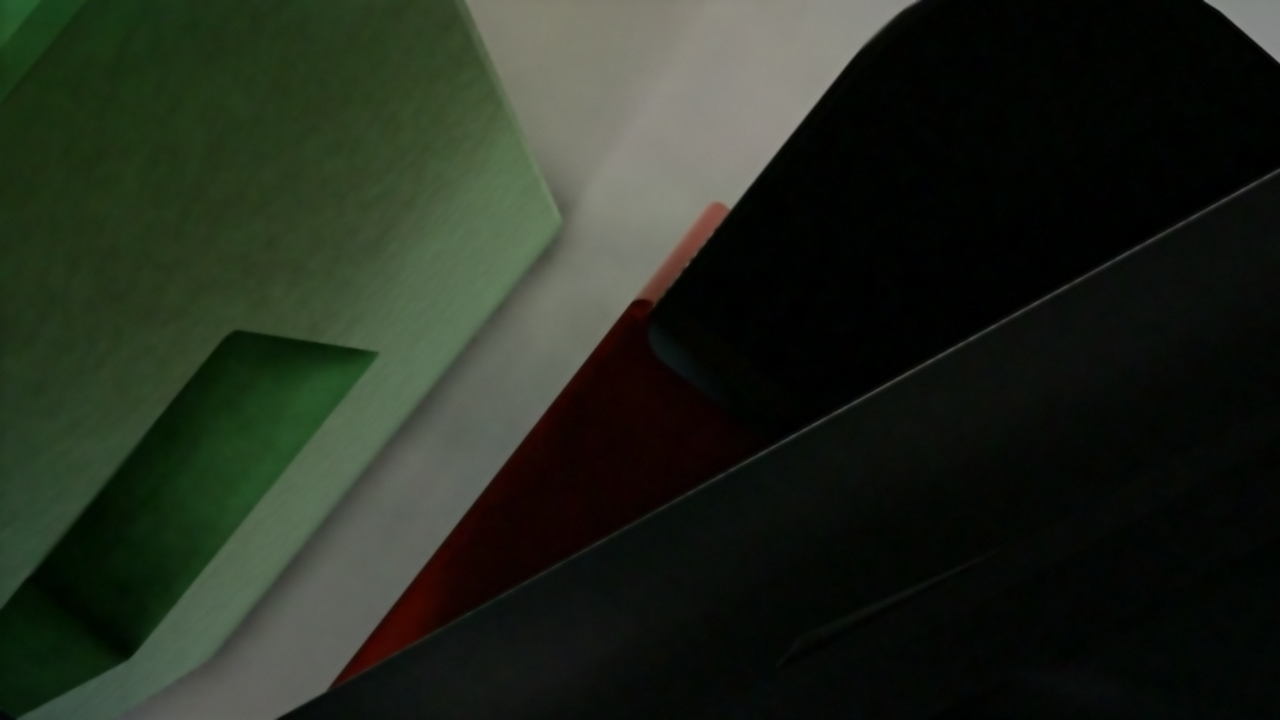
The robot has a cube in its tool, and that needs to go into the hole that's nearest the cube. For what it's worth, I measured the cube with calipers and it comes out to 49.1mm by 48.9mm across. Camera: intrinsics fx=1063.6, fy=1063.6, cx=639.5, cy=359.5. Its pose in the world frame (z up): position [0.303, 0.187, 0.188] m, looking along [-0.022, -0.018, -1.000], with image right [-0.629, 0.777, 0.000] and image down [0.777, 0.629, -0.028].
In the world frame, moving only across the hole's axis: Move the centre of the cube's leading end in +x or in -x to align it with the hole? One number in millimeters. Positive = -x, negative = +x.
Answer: -33.3

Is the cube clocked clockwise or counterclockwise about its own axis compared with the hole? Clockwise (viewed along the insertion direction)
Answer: Counterclockwise

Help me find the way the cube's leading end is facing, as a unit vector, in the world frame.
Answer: [0.02, -1.00, 0.06]

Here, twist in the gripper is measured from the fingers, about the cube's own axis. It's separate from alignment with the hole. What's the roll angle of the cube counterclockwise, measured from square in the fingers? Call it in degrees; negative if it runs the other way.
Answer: 6

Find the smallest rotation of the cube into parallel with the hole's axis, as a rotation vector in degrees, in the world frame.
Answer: [3, 0, -1]

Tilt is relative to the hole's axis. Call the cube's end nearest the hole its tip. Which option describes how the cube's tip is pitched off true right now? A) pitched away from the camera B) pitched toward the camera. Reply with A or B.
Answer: B

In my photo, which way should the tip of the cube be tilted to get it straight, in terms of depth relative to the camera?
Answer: Away from the camera

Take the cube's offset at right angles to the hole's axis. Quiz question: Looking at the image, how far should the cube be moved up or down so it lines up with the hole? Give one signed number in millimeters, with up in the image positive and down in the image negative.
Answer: -32.2 mm

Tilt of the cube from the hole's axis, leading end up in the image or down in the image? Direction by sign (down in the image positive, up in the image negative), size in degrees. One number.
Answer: 2

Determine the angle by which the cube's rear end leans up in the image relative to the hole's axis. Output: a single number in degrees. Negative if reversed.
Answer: 2

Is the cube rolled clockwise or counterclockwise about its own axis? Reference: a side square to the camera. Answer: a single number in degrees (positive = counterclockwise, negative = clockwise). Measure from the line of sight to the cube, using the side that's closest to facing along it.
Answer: 26
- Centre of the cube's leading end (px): (540, 417)
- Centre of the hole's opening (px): (169, 530)
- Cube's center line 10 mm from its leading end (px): (617, 477)
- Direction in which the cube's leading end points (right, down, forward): [-0.79, -0.62, -0.04]
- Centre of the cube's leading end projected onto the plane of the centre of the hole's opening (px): (371, 279)
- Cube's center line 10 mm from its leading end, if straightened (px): (616, 478)
